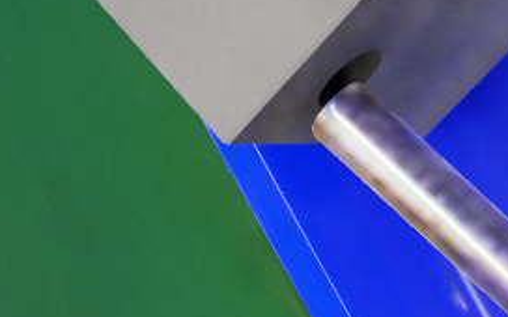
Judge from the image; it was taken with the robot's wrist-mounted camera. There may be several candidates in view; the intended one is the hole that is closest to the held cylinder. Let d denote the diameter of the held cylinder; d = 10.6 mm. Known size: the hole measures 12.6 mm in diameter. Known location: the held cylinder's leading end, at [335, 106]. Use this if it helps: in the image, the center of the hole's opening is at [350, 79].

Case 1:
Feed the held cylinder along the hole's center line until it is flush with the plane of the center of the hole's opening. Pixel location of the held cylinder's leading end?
[323, 93]

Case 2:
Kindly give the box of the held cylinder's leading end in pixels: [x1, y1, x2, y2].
[309, 80, 359, 132]

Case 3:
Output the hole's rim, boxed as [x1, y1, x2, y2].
[317, 49, 382, 107]

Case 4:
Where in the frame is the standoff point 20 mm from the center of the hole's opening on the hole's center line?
[435, 173]

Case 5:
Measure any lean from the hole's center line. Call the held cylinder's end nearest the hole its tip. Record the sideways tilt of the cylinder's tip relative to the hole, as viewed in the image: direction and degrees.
Left, 5°

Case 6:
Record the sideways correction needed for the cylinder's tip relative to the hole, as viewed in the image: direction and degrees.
Right, 5°

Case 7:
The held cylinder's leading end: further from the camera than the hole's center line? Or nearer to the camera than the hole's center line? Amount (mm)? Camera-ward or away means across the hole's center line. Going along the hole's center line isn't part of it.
nearer, 3.1 mm

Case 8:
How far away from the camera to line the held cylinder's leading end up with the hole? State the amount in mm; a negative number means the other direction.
3.1

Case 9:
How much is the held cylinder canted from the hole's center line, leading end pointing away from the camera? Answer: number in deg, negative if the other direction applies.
-5

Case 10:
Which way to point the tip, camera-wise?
Away from the camera.

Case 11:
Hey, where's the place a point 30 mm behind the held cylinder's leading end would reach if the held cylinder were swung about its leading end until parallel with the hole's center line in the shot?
[467, 253]
